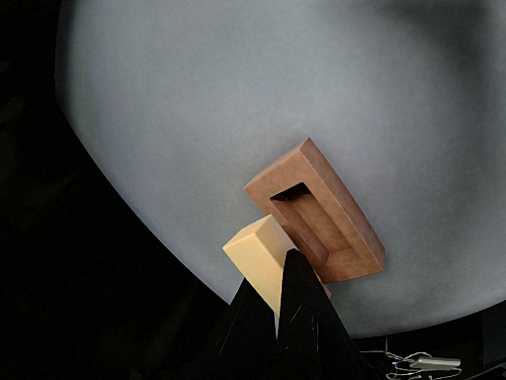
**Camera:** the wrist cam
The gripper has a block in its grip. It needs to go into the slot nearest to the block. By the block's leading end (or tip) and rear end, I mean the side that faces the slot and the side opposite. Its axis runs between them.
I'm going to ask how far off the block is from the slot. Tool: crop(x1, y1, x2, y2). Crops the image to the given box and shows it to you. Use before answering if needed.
crop(220, 100, 420, 300)
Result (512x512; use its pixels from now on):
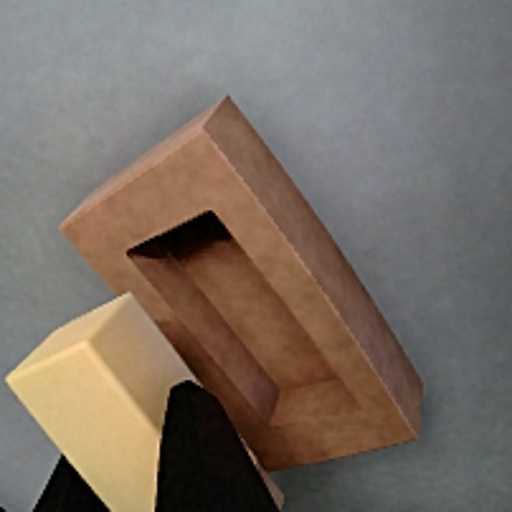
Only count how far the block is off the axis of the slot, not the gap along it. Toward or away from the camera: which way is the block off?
Away from the camera
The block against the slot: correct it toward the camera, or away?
toward the camera
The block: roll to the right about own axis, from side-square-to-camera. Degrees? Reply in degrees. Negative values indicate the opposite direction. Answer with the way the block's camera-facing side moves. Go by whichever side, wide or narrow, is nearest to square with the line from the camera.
+32
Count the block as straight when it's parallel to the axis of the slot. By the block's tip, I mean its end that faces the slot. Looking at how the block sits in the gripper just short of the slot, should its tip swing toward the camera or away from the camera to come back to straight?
Its tip should swing 14° toward the camera.
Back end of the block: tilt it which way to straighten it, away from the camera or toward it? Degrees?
Away from the camera, 14°
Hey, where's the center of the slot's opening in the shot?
(249, 334)
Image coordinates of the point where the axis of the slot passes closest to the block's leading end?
(219, 406)
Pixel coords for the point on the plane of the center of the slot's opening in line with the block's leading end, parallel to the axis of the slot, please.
(207, 348)
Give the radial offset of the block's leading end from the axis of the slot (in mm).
12.6 mm
